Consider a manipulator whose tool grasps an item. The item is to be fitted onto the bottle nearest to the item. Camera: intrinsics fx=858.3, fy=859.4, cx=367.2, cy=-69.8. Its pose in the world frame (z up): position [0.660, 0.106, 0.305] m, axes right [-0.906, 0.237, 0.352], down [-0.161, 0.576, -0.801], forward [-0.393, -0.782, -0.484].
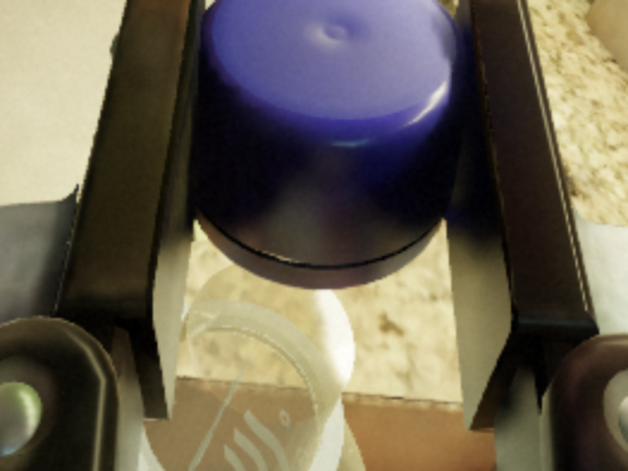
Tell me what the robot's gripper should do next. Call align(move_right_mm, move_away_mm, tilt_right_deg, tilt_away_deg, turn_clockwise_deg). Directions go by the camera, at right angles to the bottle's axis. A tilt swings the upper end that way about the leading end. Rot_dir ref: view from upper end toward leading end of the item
align(3.4, 1.5, 13, 5, 0)

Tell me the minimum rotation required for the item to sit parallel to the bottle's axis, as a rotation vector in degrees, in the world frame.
[-3, -14, 0]

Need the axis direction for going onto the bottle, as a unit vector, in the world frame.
[0.00, 0.00, -1.00]

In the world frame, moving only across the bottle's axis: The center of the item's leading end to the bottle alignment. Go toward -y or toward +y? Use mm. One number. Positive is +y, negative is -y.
0.6

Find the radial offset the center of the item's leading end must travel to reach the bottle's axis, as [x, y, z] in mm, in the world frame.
[-3.7, 0.6, 0.0]
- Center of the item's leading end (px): [318, 180]
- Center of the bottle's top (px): [272, 333]
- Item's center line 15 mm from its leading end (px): [330, 81]
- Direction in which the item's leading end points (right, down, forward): [-0.11, 0.84, 0.53]
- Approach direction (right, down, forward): [-0.35, 0.80, 0.48]
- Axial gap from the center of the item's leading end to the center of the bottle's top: 29.4 mm
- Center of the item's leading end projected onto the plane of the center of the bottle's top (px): [245, 329]
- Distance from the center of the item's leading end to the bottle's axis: 3.7 mm
